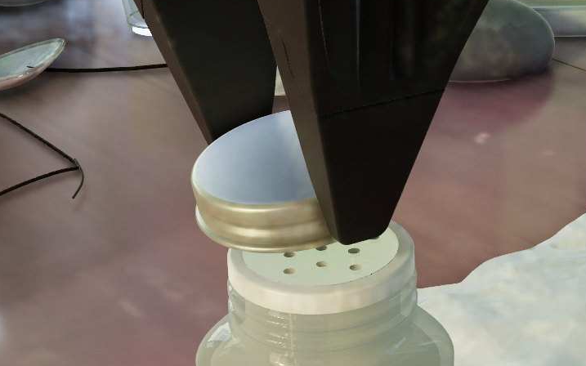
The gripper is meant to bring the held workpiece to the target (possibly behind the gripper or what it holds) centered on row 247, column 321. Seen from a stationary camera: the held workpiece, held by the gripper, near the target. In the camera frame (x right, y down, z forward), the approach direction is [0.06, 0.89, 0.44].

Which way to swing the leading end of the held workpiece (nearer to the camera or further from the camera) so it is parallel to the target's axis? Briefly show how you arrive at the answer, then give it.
If it were straight, the held workpiece would be seen about 64° from end-on
It's seen about 61° from end-on
Its top leans 64 - 61 = 3° nearer to the camera, so its leading end points further from the camera
Answer: Nearer
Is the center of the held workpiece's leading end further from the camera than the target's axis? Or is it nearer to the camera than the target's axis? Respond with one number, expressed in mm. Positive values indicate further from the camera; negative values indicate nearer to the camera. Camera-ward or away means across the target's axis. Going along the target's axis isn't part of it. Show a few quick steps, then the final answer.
Leading end at (300, 197), target at (321, 247)
Gap along the axis ≈ 9.2 mm
Pushed straight on, it lands at (302, 235)
Its miss has a component of 12.2 px further from the camera
Scale that way ≈ 2.19 px/mm
Offset = 12.2 / 2.19 = 5.6 mm
Answer: 5.6
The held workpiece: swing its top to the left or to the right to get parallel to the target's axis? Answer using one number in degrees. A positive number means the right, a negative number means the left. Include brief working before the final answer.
Leading end at (300, 197)
10 mm back along its center line: (291, 155)
If it were straight, that would be at (297, 153)
The difference has a component of 6.7 px to the left
At about 4.82 px/mm, that's 6.7 / 4.82 = 1.4 mm
Its top leans asin(1.4 / 10) = 8° that way, so its leading end points to the right
Answer: 8
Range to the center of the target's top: 29.6 cm
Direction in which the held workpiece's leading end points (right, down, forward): [0.20, 0.85, 0.49]
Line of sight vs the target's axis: 62°
